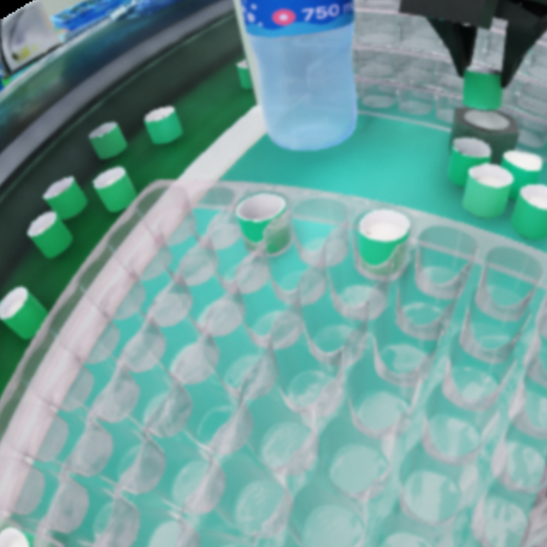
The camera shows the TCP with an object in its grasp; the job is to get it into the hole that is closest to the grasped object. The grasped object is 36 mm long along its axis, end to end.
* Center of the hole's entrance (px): [486, 119]
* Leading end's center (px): [481, 109]
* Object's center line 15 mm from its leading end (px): [483, 93]
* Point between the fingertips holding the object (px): [484, 79]
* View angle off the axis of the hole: 63.2 degrees
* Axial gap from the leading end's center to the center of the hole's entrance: 8 mm
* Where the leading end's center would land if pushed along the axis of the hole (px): [480, 116]
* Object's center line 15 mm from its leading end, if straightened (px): [484, 94]
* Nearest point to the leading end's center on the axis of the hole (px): [488, 112]

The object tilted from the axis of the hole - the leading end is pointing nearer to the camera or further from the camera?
Nearer

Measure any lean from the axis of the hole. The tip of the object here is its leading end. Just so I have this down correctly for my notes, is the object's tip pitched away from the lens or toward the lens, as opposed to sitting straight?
Toward

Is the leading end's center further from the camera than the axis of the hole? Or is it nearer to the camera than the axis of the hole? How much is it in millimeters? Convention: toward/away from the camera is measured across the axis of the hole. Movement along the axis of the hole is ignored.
Can't tell exactly from this view: probably between 7 mm nearer and 8 mm further. I'd look again from closer, or from another side.

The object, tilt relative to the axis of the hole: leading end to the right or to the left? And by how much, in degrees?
5.4 degrees right

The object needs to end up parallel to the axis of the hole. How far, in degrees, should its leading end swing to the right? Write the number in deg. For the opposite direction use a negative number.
-5.4

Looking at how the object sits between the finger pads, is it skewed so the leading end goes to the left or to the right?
Right
